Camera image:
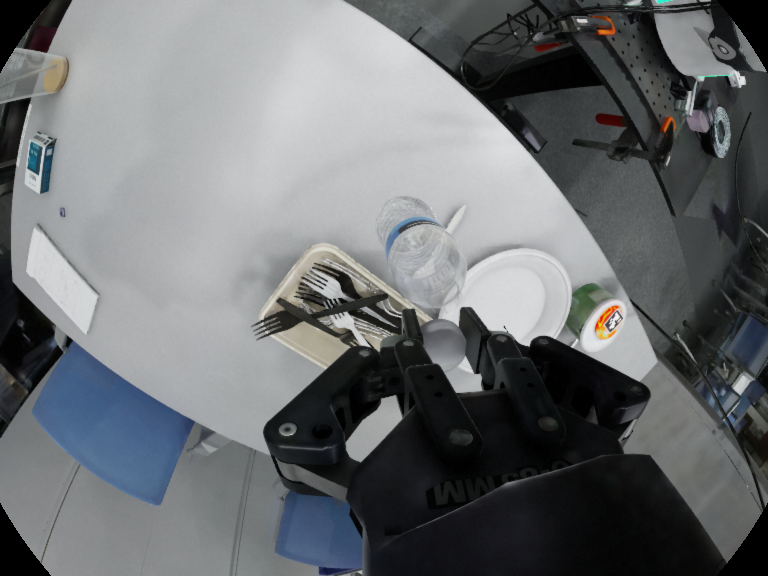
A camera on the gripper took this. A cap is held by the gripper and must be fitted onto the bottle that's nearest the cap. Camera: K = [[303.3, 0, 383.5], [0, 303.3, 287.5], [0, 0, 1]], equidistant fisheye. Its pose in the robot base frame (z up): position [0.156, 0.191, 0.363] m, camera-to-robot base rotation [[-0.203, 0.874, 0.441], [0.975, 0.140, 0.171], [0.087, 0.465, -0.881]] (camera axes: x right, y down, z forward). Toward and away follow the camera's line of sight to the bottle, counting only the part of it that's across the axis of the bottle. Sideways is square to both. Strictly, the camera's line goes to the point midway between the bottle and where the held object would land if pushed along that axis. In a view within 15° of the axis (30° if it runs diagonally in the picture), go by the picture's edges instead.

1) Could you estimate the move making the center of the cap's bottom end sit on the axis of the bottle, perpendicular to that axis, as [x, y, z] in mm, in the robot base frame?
[-8.7, 12.3, 0.0]

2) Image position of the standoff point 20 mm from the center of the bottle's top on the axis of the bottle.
(453, 315)

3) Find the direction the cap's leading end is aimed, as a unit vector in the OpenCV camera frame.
[-0.05, -0.36, 0.93]

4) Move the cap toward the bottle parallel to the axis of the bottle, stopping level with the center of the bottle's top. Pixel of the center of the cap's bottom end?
(424, 308)

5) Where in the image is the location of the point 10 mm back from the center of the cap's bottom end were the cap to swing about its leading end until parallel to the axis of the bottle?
(441, 352)

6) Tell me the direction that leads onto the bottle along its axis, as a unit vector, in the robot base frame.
[0.00, 0.00, -1.00]

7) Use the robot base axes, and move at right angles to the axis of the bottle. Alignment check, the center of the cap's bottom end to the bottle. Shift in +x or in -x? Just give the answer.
-x

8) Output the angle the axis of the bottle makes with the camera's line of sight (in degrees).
34.1°

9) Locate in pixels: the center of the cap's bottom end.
(436, 341)

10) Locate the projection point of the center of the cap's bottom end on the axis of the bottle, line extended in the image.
(461, 330)

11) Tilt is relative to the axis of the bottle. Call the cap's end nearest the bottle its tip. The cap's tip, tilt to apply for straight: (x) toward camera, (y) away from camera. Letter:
x

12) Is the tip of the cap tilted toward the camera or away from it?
away

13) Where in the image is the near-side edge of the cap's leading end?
(427, 320)

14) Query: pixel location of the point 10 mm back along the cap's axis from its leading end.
(440, 350)

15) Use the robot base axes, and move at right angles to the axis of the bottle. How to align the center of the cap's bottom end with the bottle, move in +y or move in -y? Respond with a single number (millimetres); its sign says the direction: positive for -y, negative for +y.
-12

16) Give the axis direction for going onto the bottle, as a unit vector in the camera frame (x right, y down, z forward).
[-0.09, -0.46, 0.88]

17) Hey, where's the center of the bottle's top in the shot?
(445, 299)

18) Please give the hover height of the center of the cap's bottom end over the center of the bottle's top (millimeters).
36 mm

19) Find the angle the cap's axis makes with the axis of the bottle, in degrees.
7.3°
